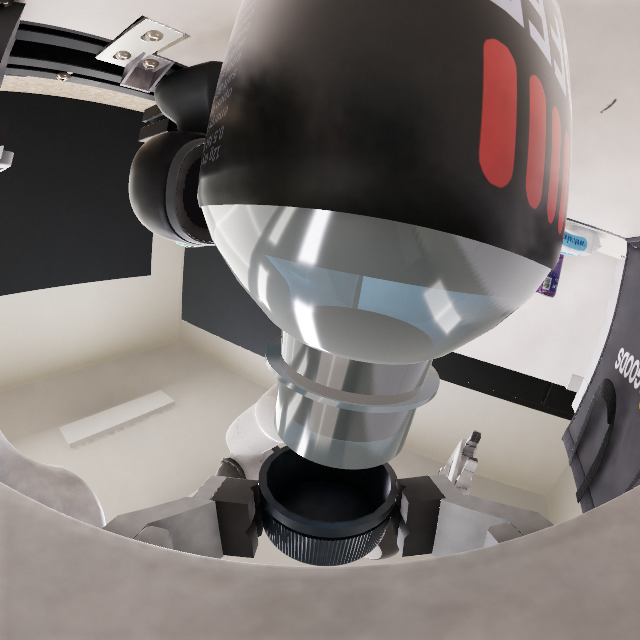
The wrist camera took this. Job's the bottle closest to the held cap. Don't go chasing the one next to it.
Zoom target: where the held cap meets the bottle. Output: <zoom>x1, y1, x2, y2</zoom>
<zoom>240, 350, 460, 570</zoom>
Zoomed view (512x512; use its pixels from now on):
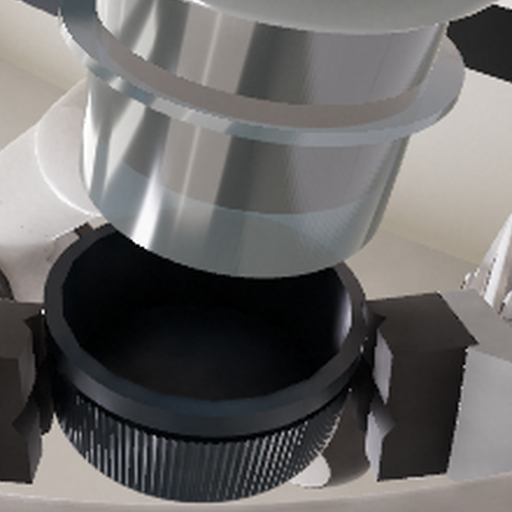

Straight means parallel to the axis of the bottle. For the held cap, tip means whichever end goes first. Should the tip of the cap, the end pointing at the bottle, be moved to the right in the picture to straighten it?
Yes

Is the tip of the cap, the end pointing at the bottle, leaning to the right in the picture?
No
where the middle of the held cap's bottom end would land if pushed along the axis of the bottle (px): (237, 169)

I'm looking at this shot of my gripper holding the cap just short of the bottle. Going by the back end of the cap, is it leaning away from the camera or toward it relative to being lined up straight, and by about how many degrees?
Toward the camera, 3°

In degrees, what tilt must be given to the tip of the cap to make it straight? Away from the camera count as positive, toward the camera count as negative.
-3°
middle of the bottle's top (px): (234, 172)
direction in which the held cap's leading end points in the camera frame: [0.07, -0.97, -0.21]
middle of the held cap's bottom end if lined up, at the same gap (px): (204, 297)
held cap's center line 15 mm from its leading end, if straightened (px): (188, 369)
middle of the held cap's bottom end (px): (207, 294)
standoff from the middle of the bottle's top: 1.9 cm
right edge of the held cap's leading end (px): (369, 312)

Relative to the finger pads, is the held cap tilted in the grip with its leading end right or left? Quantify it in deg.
right, 4°
